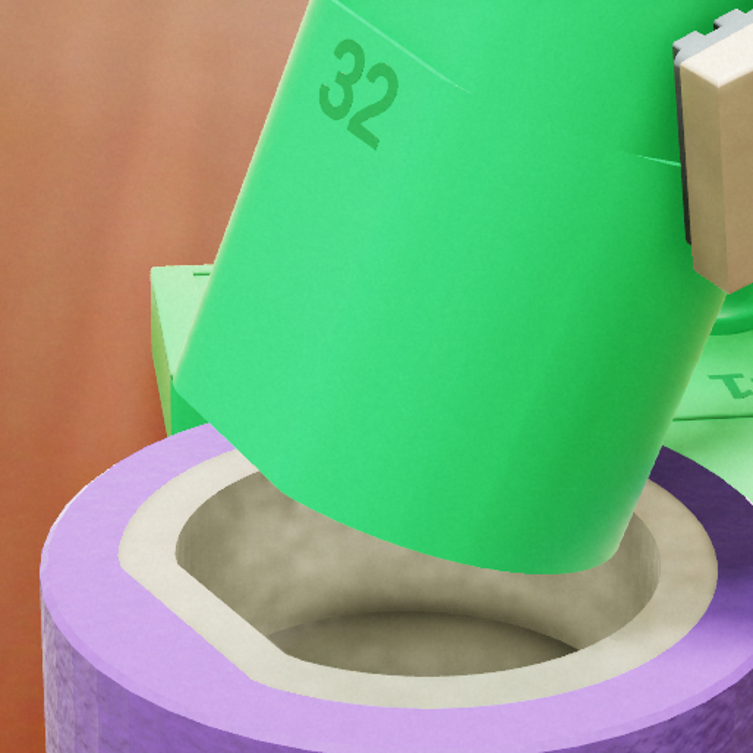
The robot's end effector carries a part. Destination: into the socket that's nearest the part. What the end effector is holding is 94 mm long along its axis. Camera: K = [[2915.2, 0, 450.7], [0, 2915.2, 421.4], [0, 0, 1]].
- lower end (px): [399, 453]
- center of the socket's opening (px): [418, 552]
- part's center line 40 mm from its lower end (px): [564, 35]
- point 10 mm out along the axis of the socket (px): [421, 453]
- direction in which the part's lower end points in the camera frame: [-0.35, 0.88, 0.32]
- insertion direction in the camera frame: [-0.03, 0.90, 0.43]
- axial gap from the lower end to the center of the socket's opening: 11.3 mm
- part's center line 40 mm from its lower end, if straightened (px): [409, 17]
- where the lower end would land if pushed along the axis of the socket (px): [396, 565]
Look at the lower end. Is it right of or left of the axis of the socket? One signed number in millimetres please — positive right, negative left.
-1.9
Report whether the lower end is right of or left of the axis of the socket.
left
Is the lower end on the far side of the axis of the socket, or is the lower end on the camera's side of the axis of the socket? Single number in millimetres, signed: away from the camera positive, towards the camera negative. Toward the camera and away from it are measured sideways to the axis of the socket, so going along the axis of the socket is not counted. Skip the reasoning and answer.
-2.6
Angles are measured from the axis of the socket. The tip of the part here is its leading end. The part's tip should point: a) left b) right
b
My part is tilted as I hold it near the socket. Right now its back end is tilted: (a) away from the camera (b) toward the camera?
a
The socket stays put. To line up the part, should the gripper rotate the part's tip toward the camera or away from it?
Rotate the tip 6° away from the camera.
